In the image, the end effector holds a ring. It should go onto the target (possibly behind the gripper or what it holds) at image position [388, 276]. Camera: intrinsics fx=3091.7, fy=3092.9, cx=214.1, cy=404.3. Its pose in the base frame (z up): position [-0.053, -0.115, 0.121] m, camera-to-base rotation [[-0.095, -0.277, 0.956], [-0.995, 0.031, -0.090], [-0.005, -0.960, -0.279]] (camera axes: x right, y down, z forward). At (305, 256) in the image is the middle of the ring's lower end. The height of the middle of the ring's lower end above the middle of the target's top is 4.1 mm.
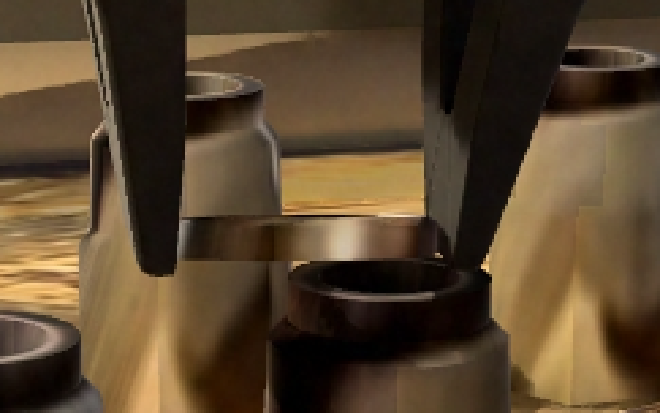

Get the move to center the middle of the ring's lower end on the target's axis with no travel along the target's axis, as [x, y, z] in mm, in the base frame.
[7.1, -9.6, 0.0]
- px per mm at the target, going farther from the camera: 2.3
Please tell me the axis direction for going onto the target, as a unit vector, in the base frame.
[0.00, 0.00, -1.00]
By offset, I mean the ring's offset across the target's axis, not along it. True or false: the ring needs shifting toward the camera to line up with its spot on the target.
False
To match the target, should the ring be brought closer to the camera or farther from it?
Farther
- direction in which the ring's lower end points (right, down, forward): [0.01, 1.00, 0.08]
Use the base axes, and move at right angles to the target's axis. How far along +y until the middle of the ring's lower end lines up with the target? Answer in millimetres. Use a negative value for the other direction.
-10
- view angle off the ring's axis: 88 deg
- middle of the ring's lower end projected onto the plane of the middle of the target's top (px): (305, 295)
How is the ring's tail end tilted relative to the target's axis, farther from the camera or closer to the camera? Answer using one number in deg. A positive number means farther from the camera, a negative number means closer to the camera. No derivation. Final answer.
12
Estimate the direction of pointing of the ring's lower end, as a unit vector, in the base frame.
[-0.20, 0.01, -0.98]
